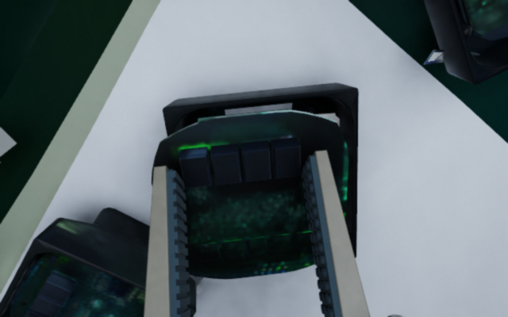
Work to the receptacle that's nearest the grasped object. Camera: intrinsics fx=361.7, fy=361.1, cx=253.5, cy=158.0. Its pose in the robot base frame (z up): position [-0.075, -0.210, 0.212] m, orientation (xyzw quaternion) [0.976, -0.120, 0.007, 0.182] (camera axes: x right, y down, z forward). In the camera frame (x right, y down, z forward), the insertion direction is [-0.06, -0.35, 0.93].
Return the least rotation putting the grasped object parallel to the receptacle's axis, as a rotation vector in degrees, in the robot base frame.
[-8, 0, 0]
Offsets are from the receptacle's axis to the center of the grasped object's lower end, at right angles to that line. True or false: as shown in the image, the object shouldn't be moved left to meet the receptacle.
True
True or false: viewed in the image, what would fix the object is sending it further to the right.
True
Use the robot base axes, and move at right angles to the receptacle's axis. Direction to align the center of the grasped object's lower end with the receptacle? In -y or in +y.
-y
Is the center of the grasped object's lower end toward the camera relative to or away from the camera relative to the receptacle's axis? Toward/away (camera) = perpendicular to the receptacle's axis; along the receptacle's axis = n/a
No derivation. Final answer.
Toward
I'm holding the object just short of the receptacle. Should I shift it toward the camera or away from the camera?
I should shift it away from the camera.
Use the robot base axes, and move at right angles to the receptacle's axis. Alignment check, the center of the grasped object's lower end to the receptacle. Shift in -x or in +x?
+x
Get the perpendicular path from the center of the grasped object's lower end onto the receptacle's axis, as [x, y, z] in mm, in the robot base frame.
[7.6, -4.6, 0.0]
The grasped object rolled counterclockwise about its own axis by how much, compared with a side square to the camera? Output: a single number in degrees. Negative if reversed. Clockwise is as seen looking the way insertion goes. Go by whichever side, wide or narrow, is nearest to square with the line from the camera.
-2
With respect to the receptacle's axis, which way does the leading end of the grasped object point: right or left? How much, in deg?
0 degrees
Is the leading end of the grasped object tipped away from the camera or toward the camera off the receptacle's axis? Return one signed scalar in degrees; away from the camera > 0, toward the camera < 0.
-8
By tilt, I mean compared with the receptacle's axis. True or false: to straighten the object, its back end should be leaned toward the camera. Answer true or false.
true
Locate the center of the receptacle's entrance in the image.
(268, 190)
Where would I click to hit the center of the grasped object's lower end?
(252, 192)
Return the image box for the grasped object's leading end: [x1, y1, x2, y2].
[198, 107, 294, 260]
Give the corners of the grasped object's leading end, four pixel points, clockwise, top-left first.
(198, 117), (290, 107), (294, 251), (221, 260)
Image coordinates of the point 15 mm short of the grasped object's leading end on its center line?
(255, 212)
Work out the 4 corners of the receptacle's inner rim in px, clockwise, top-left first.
(166, 111), (354, 92), (353, 256), (196, 273)
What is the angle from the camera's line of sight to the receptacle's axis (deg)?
26
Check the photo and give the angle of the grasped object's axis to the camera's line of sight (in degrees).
34
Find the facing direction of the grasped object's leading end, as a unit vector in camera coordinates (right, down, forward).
[-0.09, -0.48, 0.87]
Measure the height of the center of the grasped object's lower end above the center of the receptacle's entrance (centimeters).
0.71
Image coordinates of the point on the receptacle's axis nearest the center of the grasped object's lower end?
(270, 197)
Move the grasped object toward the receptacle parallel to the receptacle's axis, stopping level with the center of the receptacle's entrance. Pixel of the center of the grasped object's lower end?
(251, 186)
